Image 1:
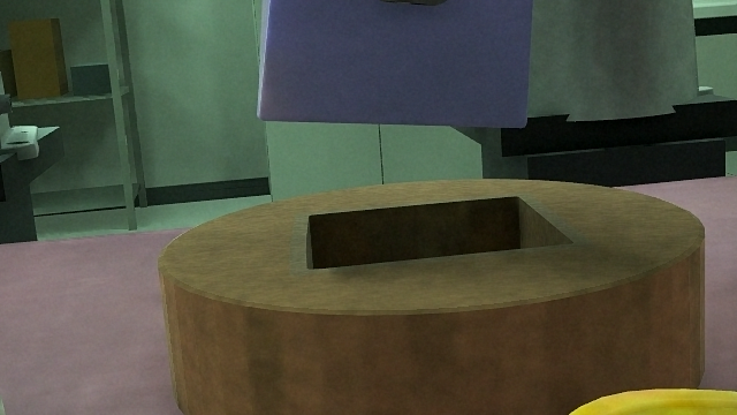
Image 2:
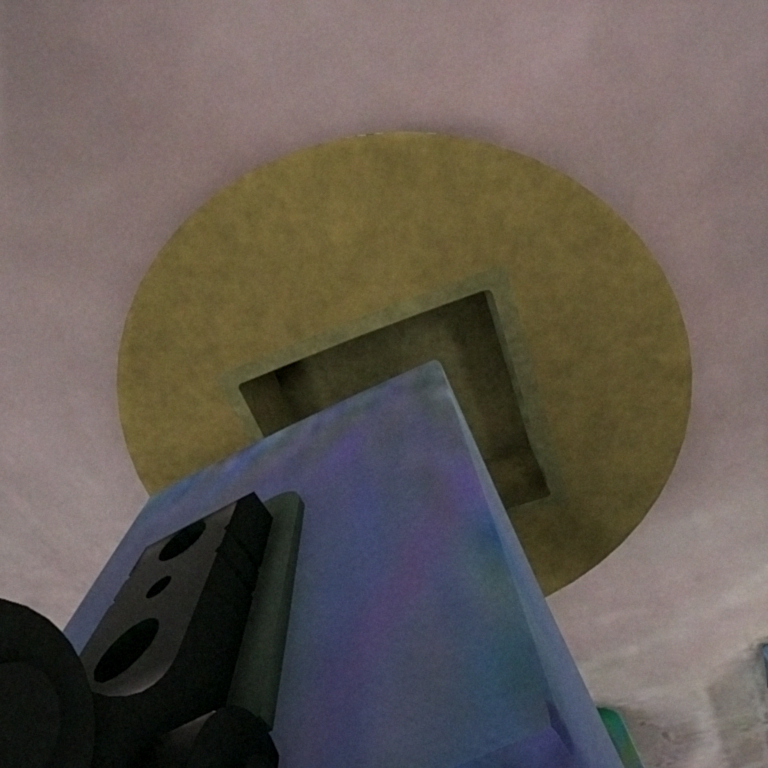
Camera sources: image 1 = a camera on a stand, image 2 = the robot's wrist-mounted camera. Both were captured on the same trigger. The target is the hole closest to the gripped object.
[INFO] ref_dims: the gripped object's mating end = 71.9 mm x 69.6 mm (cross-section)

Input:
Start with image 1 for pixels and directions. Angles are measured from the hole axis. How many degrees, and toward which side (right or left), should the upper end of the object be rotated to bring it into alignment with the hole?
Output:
6° to the left

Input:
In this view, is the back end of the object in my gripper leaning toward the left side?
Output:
No

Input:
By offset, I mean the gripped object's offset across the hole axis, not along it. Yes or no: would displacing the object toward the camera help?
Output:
No

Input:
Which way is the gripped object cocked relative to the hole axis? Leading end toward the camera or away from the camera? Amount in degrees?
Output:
6 degrees toward

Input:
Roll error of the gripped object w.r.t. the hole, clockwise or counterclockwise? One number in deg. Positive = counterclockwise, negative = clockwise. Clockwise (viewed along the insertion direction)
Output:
4

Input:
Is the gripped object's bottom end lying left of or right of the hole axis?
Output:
left

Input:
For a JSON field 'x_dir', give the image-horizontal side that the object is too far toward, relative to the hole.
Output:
left
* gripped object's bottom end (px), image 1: [378, 122]
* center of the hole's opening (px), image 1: [425, 228]
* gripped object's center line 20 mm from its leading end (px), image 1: [380, 54]
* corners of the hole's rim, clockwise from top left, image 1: [303, 214], [517, 196], [577, 245], [307, 269]
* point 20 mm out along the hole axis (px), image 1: [421, 163]
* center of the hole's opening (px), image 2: [399, 445]
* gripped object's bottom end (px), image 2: [353, 547]
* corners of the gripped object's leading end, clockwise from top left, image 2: [137, 491], [436, 356], [544, 596], [288, 695]
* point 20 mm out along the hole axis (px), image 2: [400, 489]
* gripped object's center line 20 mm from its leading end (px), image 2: [351, 612]
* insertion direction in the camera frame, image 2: [0.02, -0.46, 0.89]
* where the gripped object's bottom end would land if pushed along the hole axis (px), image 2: [362, 462]
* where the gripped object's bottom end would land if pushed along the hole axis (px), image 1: [385, 233]

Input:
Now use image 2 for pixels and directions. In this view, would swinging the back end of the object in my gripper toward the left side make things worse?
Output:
No

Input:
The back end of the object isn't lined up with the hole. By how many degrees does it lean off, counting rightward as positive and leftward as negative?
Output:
+3°

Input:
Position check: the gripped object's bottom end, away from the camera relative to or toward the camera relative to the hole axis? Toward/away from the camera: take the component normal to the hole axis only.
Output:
away
